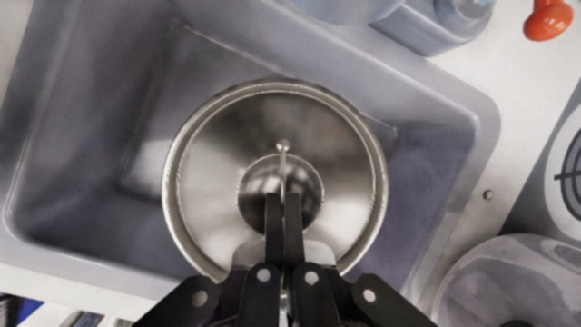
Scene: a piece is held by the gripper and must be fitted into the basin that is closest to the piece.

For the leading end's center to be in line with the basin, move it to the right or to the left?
Left
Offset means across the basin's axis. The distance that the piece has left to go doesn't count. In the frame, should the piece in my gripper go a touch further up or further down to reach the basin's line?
up
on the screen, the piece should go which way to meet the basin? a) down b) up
b
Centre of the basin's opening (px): x=274, y=171
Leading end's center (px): x=279, y=191
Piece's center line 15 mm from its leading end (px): x=281, y=199
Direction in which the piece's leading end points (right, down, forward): [-0.10, -0.15, 0.98]
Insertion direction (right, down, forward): [-0.16, -0.16, 0.97]
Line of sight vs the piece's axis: 16°
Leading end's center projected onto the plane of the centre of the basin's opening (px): x=279, y=190
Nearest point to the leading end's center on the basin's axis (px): x=274, y=171
